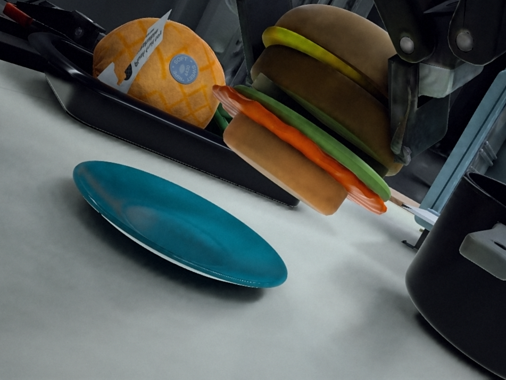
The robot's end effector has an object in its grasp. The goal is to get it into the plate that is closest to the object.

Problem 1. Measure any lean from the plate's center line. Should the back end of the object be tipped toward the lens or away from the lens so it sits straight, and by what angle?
Toward the lens, 9°

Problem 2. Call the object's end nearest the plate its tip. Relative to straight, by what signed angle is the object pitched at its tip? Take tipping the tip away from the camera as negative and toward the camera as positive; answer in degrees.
+9°

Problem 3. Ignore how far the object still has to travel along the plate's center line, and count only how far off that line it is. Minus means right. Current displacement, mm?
-23.7 mm

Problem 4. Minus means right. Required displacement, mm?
23.7 mm

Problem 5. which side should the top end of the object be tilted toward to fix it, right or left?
left

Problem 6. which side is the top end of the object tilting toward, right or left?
right

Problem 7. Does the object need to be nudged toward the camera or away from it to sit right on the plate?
Away from it

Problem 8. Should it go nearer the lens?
No

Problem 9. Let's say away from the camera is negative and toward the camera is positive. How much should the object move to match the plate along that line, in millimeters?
-22.4 mm
